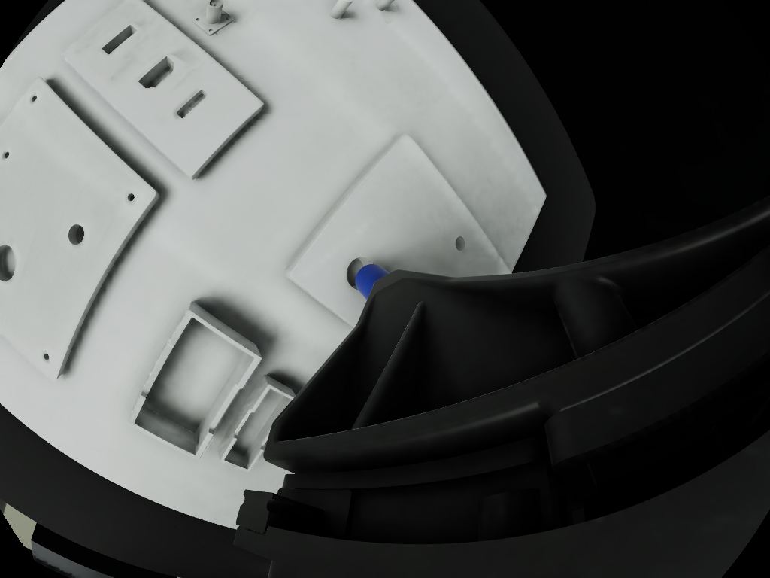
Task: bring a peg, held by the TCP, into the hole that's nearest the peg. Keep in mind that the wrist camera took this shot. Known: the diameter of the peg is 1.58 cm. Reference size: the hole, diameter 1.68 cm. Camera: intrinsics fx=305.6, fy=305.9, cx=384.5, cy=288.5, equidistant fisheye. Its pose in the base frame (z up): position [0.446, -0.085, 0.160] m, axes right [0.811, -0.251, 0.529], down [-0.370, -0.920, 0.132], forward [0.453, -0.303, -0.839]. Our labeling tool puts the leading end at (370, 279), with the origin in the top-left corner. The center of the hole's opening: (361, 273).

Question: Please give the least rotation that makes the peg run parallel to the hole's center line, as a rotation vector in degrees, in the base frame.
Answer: [-6, 13, 0]
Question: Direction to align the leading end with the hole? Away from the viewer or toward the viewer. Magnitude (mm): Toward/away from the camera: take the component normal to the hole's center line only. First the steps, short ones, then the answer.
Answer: Leading end at (370, 279), hole at (361, 273)
Gap along the axis ≈ 12.3 mm
Pushed straight in, it lands at (359, 277)
Its miss has a component of 1.9 px toward the viewer
Scale that way ≈ 1.7 px/mm
Offset = 1.9 / 1.7 = 1.1 mm
Answer: Away, 1.1 mm
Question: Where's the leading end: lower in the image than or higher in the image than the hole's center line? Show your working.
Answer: Leading end at (370, 279), hole at (361, 273)
Gap along the axis ≈ 12.3 mm
Pushed straight in, it lands at (359, 277)
Its miss has a component of 4.0 px toward the bottom of the picture
Scale that way ≈ 1.93 px/mm
Offset = 4.0 / 1.93 = 2.1 mm
Answer: Lower
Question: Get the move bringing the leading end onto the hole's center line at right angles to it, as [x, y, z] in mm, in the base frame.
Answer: [2.0, 1.2, 0.0]
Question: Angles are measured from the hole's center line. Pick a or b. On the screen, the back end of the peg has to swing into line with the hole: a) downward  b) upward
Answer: b
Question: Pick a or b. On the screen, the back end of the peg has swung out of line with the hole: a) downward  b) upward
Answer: a
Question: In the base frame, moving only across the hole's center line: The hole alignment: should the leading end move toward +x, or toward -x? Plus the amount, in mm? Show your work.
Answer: Move toward the bottom of the picture ≈ -2.1 mm, along [-0.51, -0.86, 0.00]
Move away from the viewer ≈ 1.1 mm, along [0.86, -0.51, 0.00]
x: -2.1 × -0.51 + 1.1 × 0.86 = 2.0 mm
Answer: +x, 2.0 mm
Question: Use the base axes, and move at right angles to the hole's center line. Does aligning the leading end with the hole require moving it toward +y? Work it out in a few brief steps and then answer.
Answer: Move toward the bottom of the picture ≈ -2.1 mm, along [-0.51, -0.86, 0.00]
Move away from the viewer ≈ 1.1 mm, along [0.86, -0.51, 0.00]
y: -2.1 × -0.86 + 1.1 × -0.51 = 1.2 mm
Answer: Yes
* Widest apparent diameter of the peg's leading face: 33 px
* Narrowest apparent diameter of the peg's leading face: 29 px
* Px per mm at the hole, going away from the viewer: 1.7
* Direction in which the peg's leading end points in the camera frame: [-0.35, -0.31, 0.88]
